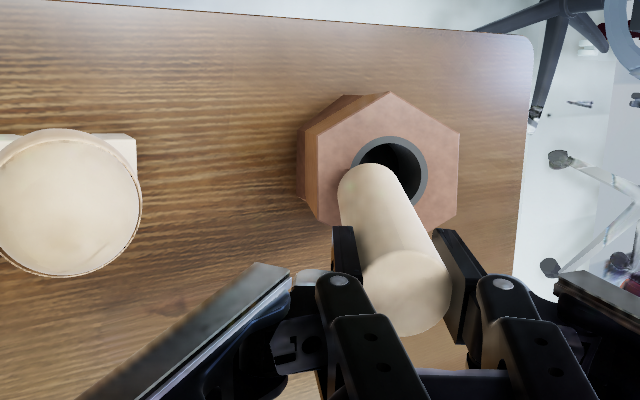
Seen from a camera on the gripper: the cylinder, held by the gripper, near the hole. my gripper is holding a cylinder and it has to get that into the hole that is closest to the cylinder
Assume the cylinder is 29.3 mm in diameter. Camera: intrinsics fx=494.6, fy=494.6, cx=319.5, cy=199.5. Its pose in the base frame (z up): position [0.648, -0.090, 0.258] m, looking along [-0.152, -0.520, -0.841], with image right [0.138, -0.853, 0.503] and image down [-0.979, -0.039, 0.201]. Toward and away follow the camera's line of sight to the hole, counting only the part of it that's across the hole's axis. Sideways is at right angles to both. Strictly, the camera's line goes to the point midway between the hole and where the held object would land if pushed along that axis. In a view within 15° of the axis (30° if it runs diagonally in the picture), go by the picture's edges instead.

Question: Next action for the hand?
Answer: Tilt the cylinder's tail end 12 degrees up in the image, pivoting on its leading end. Shift the cylinder 11.2 mm up in the image and 5.7 mm farther from the camera. Then push it straight in.

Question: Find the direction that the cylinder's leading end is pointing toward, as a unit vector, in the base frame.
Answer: [0.20, -0.45, -0.87]

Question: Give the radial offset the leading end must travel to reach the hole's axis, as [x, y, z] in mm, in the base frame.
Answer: [8.2, -8.8, 3.8]

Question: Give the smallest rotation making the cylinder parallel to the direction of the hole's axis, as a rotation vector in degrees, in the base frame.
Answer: [4, 10, -4]

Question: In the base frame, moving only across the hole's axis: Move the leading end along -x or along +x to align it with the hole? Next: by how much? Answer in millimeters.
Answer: 8.2 mm +x

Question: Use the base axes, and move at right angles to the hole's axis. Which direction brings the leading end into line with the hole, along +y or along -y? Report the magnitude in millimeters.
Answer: 8.8 mm -y

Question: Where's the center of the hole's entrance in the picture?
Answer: (388,176)

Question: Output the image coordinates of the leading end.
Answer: (368,192)

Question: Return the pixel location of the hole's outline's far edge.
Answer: (416,192)

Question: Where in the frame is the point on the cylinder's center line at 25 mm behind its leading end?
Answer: (375,213)

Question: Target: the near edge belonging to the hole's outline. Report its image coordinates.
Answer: (360,160)

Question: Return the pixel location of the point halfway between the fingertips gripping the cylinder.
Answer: (389,251)

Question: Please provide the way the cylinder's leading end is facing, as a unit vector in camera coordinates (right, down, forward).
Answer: [-0.02, -0.35, 0.94]

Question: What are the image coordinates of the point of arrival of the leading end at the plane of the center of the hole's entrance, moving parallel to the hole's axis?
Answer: (366,191)
